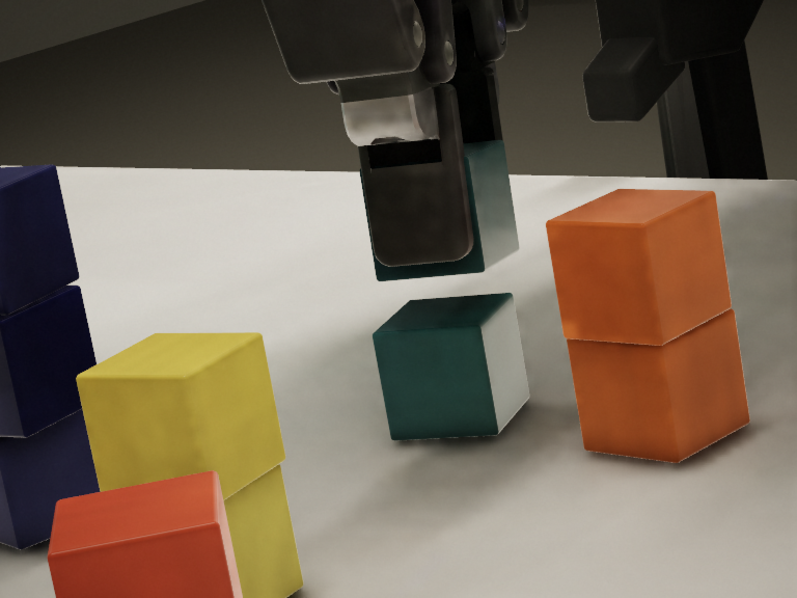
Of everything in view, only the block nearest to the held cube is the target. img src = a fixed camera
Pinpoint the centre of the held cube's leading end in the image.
[449, 266]

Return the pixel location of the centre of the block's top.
[442, 312]

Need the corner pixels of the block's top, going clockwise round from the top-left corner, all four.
[369, 333], [408, 299], [514, 291], [479, 325]

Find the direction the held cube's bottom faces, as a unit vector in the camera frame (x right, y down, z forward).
[0.15, 0.97, 0.16]

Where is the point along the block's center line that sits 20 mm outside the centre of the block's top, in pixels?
[427, 225]

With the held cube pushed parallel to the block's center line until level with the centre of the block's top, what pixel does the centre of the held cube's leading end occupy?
[456, 308]

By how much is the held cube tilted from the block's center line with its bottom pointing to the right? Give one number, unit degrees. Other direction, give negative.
-1

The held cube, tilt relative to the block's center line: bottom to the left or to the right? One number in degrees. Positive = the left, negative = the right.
+1

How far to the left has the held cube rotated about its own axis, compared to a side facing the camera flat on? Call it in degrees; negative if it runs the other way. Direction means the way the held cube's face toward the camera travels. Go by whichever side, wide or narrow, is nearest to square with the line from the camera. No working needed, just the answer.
+21
